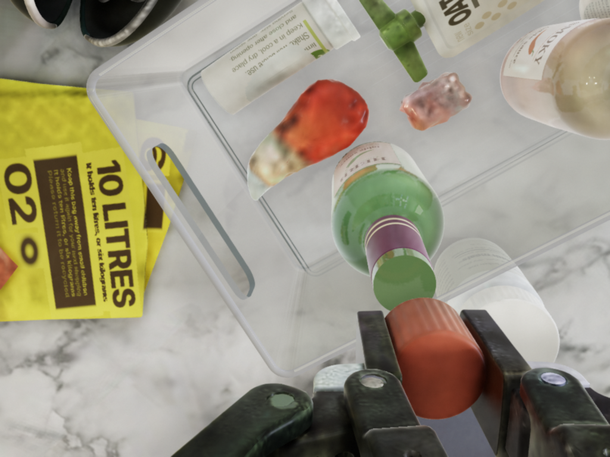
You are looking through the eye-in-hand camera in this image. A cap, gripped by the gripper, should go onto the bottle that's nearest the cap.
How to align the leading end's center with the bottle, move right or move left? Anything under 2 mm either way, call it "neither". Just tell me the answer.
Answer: neither
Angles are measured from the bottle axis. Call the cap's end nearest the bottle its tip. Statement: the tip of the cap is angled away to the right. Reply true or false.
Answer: false
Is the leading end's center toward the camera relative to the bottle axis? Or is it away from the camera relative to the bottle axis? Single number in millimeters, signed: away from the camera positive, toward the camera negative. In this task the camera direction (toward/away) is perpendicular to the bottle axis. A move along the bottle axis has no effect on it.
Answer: 2
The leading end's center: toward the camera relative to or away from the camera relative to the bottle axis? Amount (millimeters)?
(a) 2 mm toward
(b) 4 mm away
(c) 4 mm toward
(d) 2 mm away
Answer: d
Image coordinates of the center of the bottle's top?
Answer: (404, 285)
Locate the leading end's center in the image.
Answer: (421, 338)
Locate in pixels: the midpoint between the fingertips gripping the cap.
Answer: (418, 344)
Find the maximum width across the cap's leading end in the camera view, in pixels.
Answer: 89 px
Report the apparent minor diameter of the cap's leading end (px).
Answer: 80 px
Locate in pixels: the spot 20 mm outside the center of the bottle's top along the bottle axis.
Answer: (411, 309)
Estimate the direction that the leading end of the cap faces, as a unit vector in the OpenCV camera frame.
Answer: [0.00, -0.26, 0.97]
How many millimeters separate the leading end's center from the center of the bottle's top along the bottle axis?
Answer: 36 mm
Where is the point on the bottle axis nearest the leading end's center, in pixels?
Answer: (418, 332)
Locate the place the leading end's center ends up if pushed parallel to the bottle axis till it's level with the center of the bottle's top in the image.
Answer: (407, 289)
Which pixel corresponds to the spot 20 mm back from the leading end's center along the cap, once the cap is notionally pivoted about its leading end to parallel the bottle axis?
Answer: (432, 375)
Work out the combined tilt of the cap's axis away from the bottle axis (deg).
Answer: 3.4°
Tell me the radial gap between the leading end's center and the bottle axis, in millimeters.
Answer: 2 mm
